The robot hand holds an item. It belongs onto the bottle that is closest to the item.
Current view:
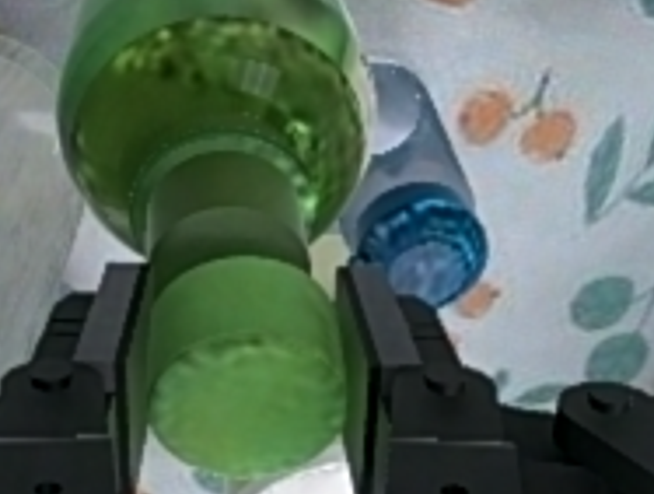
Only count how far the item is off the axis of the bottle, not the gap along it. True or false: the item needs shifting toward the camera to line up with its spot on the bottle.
True
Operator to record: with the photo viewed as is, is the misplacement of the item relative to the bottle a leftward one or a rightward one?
Rightward
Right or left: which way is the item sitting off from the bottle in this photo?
right
